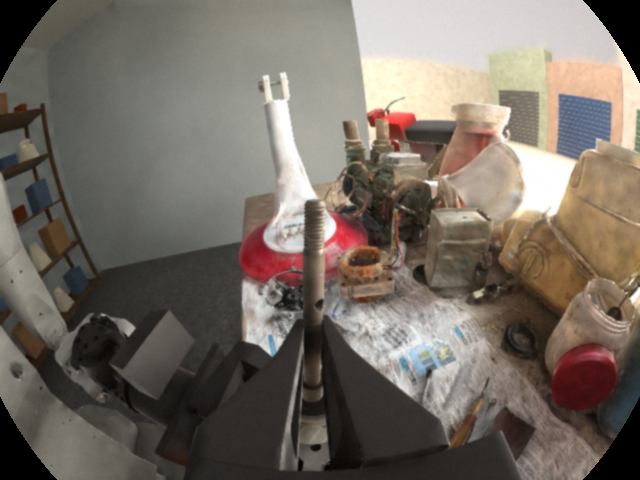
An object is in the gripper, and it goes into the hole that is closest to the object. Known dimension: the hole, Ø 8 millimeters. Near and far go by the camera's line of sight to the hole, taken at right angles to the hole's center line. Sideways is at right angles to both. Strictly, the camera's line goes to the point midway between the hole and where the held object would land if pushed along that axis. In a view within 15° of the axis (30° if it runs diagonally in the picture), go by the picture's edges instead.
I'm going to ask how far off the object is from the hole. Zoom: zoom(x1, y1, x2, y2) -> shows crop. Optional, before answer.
zoom(250, 380, 350, 480)
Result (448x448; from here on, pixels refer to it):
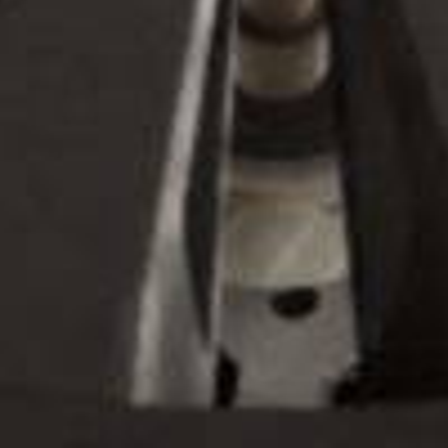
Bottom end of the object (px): (275, 274)
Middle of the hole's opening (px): (293, 298)
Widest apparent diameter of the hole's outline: 50 px
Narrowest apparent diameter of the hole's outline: 43 px
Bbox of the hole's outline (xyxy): [269, 276, 318, 319]
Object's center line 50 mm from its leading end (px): (277, 124)
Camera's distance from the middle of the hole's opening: 20.2 cm
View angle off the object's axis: 25 degrees
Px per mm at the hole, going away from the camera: 5.5
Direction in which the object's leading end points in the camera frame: [-0.03, 0.95, 0.30]
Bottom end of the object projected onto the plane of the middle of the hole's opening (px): (277, 277)
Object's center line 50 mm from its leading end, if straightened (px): (216, 183)

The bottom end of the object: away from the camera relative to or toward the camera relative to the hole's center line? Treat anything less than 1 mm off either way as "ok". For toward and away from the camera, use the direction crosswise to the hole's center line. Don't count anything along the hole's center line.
Away

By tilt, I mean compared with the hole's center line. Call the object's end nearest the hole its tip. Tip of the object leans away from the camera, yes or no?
No

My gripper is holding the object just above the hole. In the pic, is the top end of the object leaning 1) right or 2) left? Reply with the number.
1

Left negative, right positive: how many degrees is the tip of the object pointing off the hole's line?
-13°
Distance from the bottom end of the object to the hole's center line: 5 mm
